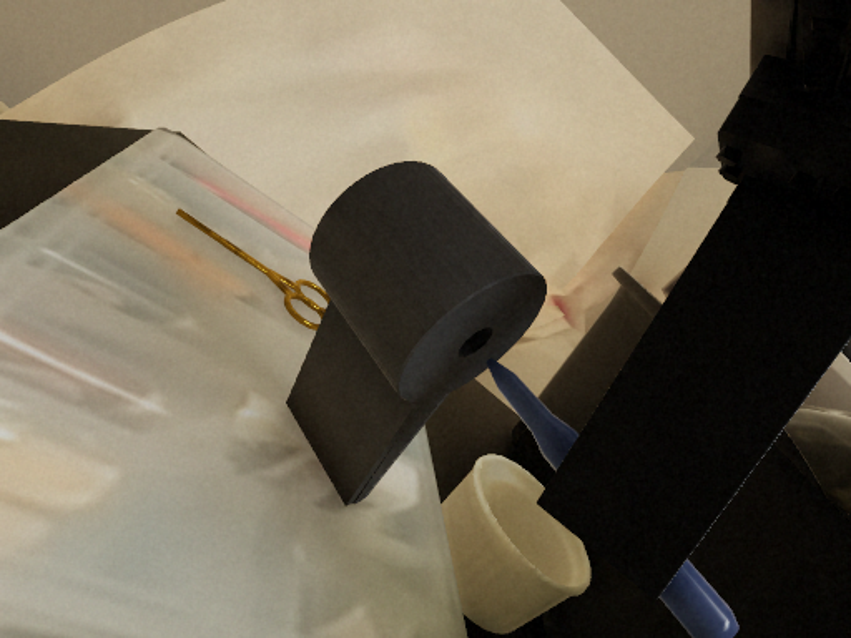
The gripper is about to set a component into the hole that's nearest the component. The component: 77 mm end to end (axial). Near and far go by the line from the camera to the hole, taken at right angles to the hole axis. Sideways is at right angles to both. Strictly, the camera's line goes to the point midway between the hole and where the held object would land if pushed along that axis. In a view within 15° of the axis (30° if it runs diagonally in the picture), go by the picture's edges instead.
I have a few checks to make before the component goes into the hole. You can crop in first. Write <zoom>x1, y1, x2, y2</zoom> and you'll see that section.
<zoom>420, 290, 620, 490</zoom>
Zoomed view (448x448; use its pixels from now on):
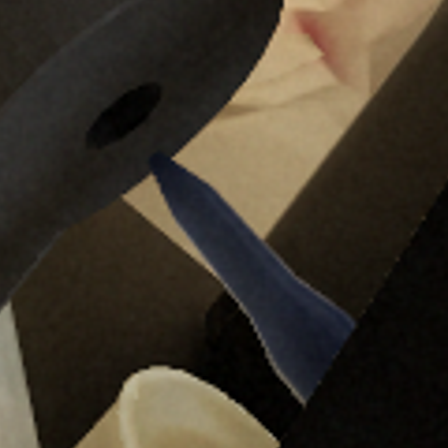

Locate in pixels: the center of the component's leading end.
(153, 156)

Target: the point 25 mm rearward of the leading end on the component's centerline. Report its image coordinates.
(296, 324)

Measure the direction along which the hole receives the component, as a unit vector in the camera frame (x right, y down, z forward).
[-0.56, -0.70, 0.44]

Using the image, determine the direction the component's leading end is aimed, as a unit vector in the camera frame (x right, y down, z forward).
[-0.58, -0.71, 0.41]

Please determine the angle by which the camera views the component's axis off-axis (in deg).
73°

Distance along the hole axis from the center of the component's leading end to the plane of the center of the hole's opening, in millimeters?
5.7 mm

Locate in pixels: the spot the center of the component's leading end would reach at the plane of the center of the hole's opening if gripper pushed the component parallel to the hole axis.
(124, 121)

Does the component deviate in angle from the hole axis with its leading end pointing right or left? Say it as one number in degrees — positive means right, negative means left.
0

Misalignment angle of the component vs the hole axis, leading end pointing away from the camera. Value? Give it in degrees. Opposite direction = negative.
-2

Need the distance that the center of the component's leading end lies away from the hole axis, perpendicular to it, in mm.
1.6 mm
